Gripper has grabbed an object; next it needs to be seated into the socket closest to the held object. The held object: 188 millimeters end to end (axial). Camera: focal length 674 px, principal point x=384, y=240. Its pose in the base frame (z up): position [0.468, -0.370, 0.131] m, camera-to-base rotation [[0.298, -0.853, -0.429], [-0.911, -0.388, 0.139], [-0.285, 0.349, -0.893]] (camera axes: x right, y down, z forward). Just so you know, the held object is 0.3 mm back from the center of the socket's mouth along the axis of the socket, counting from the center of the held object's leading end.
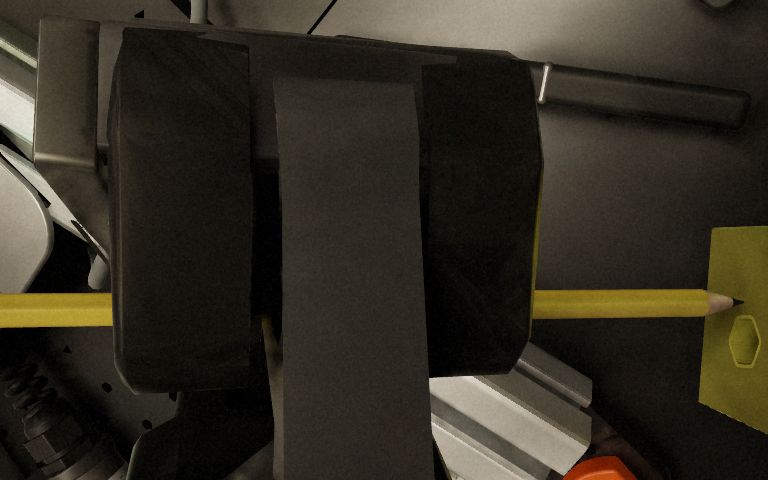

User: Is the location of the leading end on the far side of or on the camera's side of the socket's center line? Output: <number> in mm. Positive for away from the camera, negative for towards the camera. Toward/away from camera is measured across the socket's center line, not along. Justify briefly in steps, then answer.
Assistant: Leading end at x=743, y=302, socket at x=744, y=341
Gap along the axis ≈ 0.3 mm
Pushed straight in, it lands at x=744, y=302
Its miss has a component of 1.2 px away from the camera
Scale that way ≈ 2.32 px/mm
Offset = 1.2 / 2.32 = 0.5 mm
Answer: 0.5

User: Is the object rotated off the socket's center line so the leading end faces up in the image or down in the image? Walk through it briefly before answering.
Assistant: Leading end at x=743, y=302
50 mm back along its center line: x=557, y=304
If it were straight, that would be at x=545, y=286
The difference has a component of 17.3 px down in the image
At about 4.17 px/mm, that's 17.3 / 4.17 = 4.1 mm
Its tail end leans asin(4.1 / 50) = 5° that way, so its leading end points up in the image
Answer: up

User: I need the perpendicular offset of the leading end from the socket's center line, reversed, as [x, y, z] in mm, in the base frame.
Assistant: [-7.8, -3.2, 4.7]

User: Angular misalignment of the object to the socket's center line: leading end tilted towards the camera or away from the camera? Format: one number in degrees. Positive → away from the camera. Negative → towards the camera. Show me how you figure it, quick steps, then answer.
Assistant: If it were straight, the object would be seen about 60° from end-on
It's seen about 50° from end-on
Its tail end leans 60 - 50 = 10° towards the camera, so its leading end points away from the camera
Answer: 10

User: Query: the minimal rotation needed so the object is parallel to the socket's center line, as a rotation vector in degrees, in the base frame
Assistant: [-11, -3, 0]

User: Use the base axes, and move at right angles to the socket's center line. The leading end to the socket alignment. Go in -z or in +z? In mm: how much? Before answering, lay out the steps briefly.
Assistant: Move down in the image ≈ 9.6 mm, along [-0.84, -0.33, 0.44]
Move away from the camera ≈ -0.5 mm, along [-0.50, 0.15, -0.85]
z: 9.6 × 0.44 + -0.5 × -0.85 = 4.6 mm
Answer: 4.6 mm +z
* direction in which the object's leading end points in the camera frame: [0.98, 0.01, 0.21]
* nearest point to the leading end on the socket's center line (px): x=743, y=341
